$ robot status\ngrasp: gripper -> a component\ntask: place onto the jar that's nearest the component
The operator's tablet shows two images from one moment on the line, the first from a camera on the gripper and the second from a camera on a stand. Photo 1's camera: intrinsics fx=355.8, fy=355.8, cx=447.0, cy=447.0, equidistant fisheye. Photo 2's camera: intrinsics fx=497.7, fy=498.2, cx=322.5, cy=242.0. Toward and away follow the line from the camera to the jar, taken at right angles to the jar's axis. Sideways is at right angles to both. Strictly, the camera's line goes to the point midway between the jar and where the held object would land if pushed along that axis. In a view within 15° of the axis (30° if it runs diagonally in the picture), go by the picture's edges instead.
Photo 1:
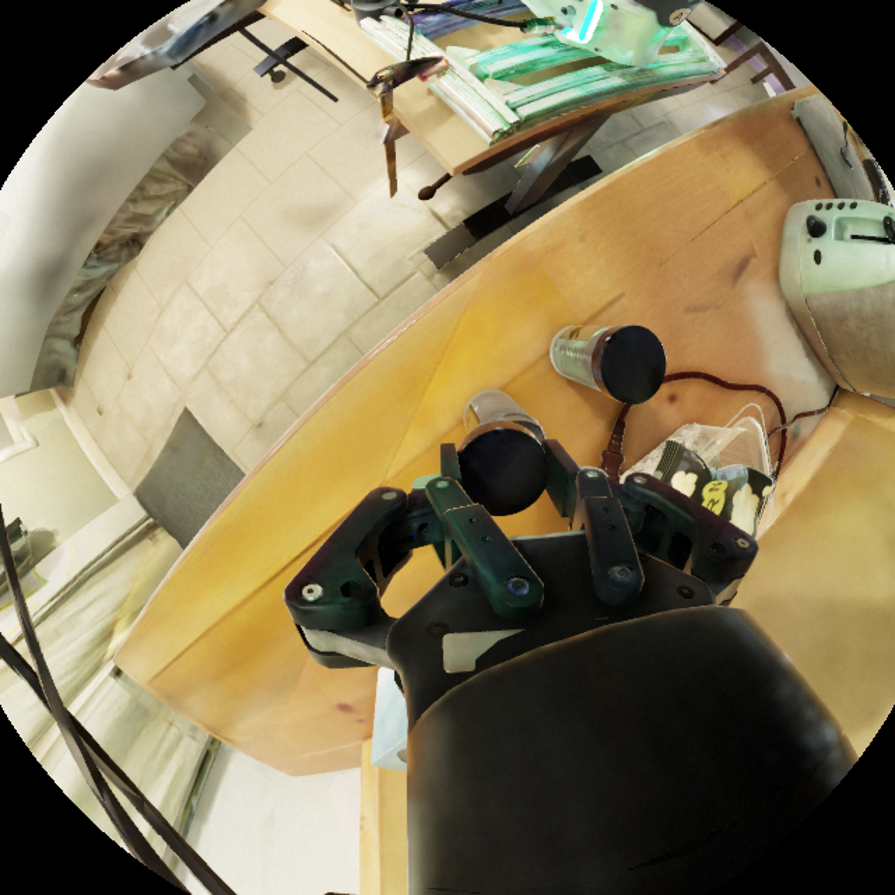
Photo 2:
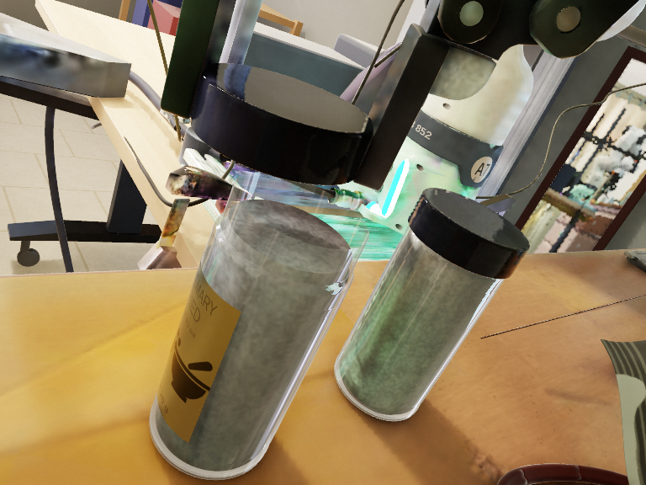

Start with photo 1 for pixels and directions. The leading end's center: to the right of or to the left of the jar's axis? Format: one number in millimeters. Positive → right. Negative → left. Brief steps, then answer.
Leading end at (499, 464), jar at (514, 451)
Gap along the axis ≈ 21.8 mm
Pushed straight on, it lands at (492, 449)
Its miss has a component of 18.4 px left
Scale that way ≈ 1.81 px/mm
Offset = 18.4 / 1.81 = 10.2 mm
=> -10.2

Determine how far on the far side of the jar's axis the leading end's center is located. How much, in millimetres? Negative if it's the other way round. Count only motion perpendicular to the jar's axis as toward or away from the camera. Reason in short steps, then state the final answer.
Photo 1: leading end at (499, 464), jar at (514, 451)
Photo 2: leading end at (277, 144), jar at (292, 233)
Let g be the gap along the axis, d the offset away from photo 1's camera, and s the offset to the right in photo 1
s ≈ -10.2 mm
In photo 1 it looks 1.4 mm out along the axis: 0.4 g + 0.91 d + 0.06 s = 1.4
In photo 2 it looks 19.6 mm out along the axis: 0.9 g - 0.35 d + 0.25 s = 19.6
Solving: g = 21.8 mm, d = -7.4 mm
=> -7.4
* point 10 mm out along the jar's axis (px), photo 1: (518, 457)
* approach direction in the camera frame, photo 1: [-0.05, -0.32, 0.94]
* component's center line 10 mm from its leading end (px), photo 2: (288, 107)
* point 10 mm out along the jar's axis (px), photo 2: (305, 202)
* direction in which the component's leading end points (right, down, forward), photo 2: [-0.32, 0.83, 0.46]
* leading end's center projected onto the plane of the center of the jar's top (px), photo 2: (250, 215)

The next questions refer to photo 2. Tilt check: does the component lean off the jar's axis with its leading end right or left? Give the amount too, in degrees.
3° right

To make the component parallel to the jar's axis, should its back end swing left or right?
right
